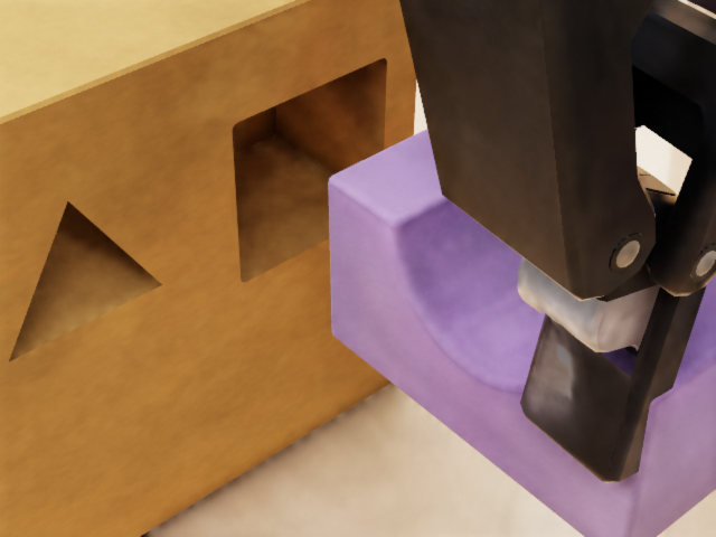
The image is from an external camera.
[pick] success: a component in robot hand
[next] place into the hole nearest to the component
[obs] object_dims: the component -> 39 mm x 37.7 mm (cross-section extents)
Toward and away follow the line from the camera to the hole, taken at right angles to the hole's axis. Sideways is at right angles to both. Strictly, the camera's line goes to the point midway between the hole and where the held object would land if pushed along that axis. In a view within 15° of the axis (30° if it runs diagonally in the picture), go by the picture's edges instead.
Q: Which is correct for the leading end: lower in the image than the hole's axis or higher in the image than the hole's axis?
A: higher
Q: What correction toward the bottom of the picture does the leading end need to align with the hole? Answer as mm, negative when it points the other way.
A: +3
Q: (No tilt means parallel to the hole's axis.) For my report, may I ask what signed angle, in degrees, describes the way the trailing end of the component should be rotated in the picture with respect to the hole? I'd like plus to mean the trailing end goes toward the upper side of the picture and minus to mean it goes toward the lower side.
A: -2°
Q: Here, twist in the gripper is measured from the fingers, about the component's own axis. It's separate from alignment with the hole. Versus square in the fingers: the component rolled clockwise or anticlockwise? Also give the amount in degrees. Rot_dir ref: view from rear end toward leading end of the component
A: anticlockwise, 11°
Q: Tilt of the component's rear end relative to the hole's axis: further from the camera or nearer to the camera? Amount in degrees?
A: nearer, 1°
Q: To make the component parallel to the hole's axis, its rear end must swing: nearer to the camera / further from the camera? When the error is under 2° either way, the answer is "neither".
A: neither
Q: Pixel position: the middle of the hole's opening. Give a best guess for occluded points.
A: (313, 171)
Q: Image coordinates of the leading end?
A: (401, 220)
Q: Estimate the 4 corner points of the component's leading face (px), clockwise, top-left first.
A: (324, 175), (474, 101), (465, 257), (329, 336)
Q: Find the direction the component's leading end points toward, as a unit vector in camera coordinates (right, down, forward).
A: [-0.65, -0.48, 0.59]
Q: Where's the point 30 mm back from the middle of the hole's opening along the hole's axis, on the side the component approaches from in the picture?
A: (409, 243)
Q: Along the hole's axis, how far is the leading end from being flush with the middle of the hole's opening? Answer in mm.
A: 26 mm
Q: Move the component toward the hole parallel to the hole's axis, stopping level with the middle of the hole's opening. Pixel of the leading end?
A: (318, 159)
